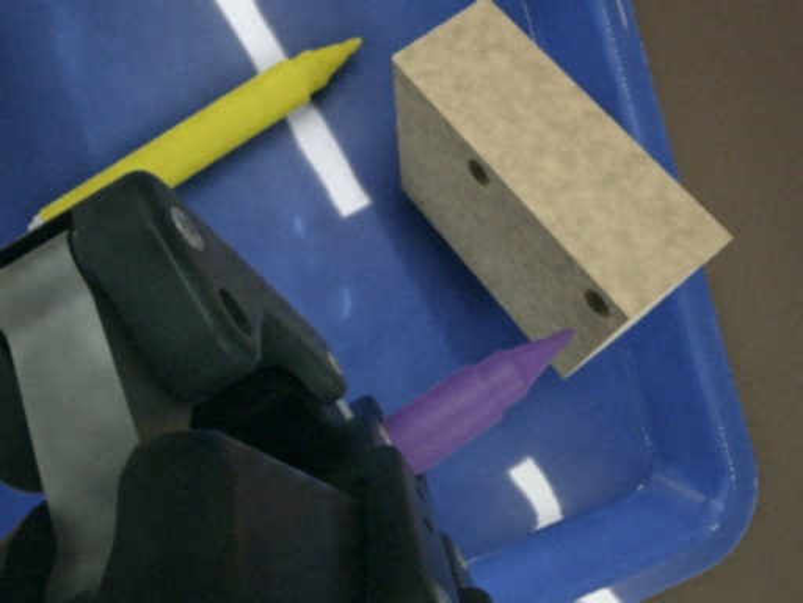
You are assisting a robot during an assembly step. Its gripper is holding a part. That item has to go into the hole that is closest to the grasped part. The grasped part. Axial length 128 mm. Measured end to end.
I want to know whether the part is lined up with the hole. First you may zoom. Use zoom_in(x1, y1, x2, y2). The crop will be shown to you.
zoom_in(500, 240, 660, 400)
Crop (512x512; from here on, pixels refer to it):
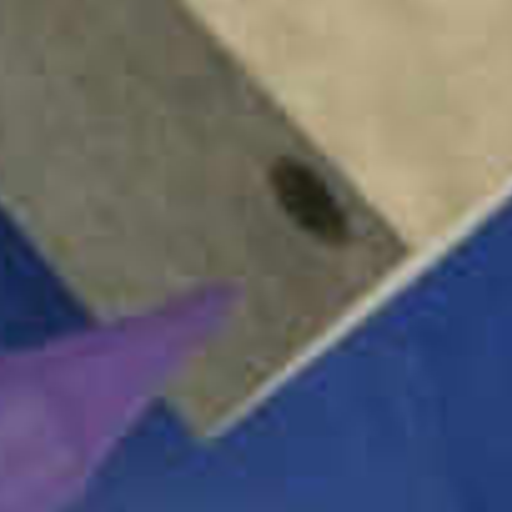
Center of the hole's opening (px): (308, 202)
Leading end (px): (236, 287)
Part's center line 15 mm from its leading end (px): (82, 390)
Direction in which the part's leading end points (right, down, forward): [0.84, -0.53, 0.14]
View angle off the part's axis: 70 deg
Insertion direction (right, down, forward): [0.80, -0.58, 0.16]
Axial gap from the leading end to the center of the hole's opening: 5.5 mm
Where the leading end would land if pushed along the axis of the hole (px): (288, 247)
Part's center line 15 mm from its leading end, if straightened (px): (90, 400)
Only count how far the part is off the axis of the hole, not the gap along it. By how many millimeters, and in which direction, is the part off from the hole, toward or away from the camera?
8.8 mm away from the camera
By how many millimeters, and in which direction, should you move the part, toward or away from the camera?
8.8 mm toward the camera
